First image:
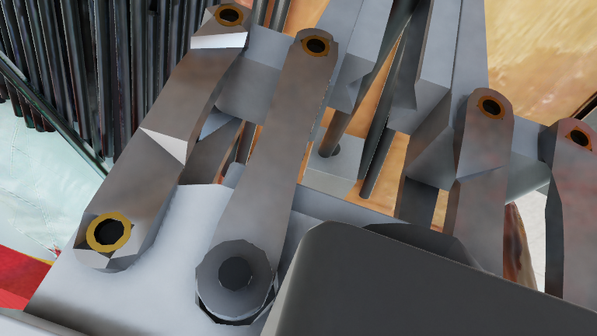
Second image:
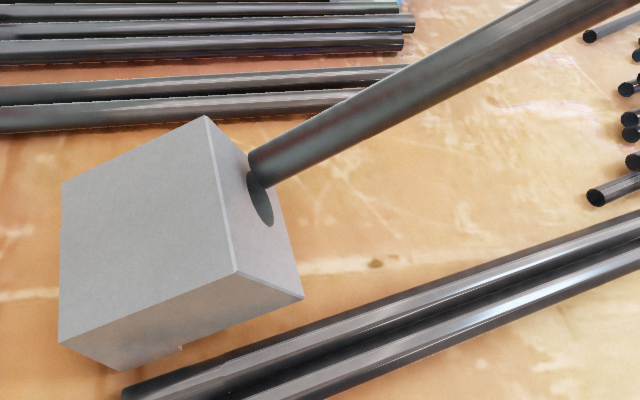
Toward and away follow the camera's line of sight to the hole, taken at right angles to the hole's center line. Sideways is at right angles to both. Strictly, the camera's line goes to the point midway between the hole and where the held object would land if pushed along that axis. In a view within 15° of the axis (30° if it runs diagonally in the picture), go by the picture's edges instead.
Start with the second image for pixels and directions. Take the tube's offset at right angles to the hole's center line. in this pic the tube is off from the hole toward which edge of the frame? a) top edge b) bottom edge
a

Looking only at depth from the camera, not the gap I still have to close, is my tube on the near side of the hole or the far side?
It's on the near side.

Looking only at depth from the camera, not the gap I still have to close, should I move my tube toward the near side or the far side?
Toward the far side.

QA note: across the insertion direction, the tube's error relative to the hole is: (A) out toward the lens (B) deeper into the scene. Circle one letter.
A

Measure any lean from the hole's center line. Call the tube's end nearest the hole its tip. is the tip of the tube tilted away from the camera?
yes

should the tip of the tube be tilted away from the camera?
no

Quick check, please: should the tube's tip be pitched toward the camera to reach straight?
Yes

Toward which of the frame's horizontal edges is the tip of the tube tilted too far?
Toward the bottom edge

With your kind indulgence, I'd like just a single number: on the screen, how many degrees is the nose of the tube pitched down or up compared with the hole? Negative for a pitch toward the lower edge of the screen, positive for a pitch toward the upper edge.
-3°

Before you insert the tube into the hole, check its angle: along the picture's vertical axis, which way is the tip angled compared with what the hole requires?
Down
